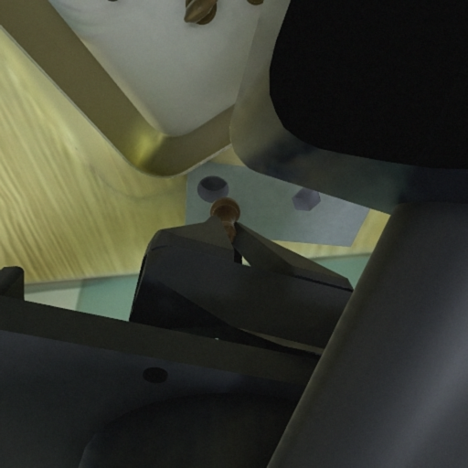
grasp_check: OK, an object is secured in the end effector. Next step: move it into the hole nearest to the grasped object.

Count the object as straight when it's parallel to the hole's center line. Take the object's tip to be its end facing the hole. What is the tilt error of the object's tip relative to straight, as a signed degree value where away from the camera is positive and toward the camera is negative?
+8°

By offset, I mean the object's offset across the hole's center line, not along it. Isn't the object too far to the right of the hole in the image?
Yes

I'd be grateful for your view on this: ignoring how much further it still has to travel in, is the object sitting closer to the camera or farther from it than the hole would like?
closer
